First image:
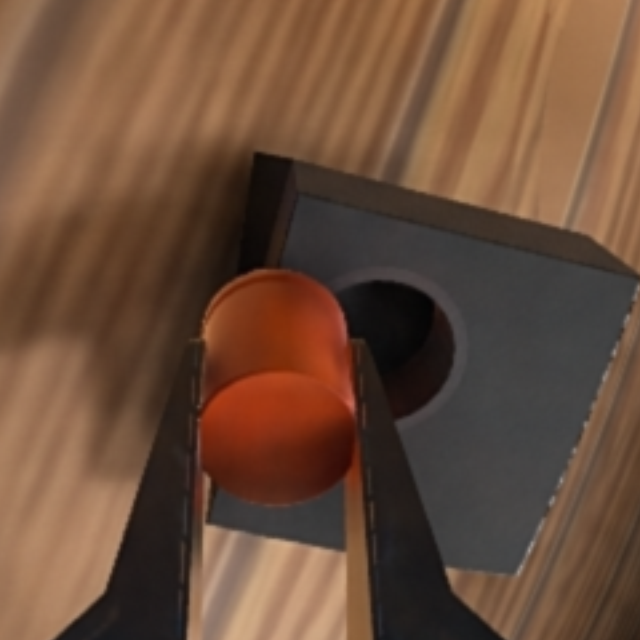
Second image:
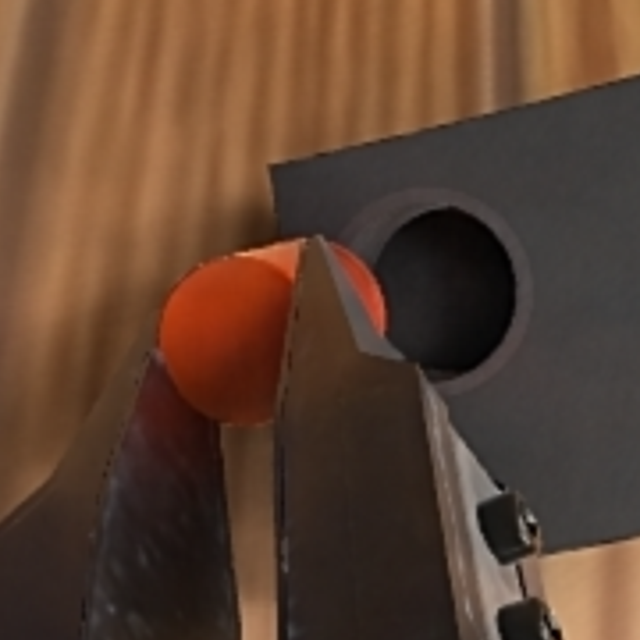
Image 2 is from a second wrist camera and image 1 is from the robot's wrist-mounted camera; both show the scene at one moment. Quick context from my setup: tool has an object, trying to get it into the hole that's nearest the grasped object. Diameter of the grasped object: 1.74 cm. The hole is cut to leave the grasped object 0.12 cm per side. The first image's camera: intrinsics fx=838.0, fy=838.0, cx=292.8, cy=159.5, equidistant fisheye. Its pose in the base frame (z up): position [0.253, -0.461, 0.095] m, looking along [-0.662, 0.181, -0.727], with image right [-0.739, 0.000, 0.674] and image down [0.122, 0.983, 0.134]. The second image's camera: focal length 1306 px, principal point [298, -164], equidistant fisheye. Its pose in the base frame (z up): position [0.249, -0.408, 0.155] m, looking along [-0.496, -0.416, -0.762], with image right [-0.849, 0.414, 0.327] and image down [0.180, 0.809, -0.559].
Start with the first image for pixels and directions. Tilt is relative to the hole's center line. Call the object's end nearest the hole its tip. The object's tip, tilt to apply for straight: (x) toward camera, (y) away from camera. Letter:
y
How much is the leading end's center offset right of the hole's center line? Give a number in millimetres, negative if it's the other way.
-12.1
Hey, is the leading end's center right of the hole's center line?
no
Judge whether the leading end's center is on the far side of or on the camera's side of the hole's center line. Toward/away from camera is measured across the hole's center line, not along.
camera's side
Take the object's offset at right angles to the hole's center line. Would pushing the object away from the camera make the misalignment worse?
No
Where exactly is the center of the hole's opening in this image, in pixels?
[377, 354]
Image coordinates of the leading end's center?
[274, 333]
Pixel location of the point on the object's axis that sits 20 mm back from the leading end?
[276, 422]
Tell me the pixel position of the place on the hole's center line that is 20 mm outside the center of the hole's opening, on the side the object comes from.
[400, 431]
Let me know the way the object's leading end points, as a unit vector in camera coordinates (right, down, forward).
[-0.03, -0.25, 0.97]
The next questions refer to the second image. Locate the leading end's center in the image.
[307, 316]
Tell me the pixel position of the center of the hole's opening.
[425, 293]
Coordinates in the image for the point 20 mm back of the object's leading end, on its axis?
[250, 337]
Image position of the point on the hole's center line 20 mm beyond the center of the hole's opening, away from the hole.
[378, 298]
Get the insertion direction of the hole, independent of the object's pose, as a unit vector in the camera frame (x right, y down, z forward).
[0.31, 0.30, 0.90]
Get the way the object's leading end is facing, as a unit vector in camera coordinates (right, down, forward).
[0.27, 0.25, 0.93]
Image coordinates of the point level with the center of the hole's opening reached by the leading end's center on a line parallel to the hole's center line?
[309, 316]
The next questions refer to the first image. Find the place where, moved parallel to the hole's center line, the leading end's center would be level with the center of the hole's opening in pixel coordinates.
[274, 331]
